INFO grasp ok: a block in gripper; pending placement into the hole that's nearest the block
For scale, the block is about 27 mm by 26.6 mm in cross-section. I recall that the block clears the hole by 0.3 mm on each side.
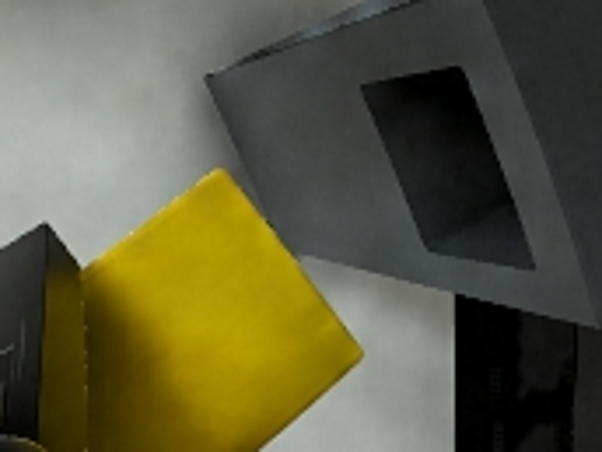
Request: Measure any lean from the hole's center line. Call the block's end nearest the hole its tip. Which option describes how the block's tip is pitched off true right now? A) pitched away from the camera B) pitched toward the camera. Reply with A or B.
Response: A
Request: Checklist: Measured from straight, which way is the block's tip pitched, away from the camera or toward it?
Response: The tip is pitched 5° away from the camera.
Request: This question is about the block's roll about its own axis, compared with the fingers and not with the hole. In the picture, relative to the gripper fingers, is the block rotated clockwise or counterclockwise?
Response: It's rotated counterclockwise.
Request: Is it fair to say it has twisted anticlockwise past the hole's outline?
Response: Yes
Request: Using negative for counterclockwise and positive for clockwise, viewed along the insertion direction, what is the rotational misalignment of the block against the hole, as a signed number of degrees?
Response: -14°
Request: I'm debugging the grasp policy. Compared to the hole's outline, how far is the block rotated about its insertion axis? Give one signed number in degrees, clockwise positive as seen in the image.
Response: -14°
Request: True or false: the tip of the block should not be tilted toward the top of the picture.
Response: True
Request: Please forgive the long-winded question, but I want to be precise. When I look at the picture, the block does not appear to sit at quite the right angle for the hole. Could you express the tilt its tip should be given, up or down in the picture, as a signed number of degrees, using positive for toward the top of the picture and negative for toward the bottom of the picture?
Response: -11°
